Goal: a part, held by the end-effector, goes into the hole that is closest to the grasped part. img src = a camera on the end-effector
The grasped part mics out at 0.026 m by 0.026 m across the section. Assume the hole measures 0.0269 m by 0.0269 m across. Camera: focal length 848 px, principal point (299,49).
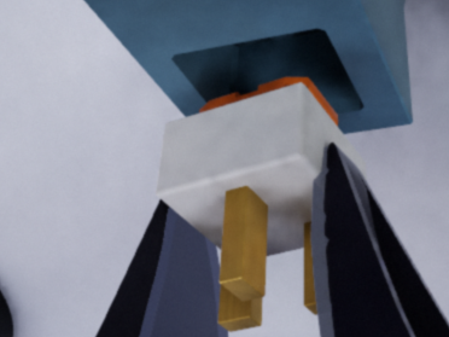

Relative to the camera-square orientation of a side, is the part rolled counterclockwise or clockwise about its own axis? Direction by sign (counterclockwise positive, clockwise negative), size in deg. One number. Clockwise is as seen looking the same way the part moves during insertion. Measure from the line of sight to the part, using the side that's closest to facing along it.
29
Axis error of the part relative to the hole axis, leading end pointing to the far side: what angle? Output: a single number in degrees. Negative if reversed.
6
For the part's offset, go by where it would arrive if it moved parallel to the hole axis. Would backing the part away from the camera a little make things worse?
Yes
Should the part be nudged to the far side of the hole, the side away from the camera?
No
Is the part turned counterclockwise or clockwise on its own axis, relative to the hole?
Counterclockwise
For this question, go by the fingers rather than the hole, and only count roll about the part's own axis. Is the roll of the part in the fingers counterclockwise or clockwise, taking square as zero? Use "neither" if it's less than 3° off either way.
neither
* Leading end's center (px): (268,111)
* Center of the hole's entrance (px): (271,83)
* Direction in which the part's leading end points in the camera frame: [0.01, -0.76, 0.65]
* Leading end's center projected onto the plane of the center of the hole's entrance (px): (269,94)
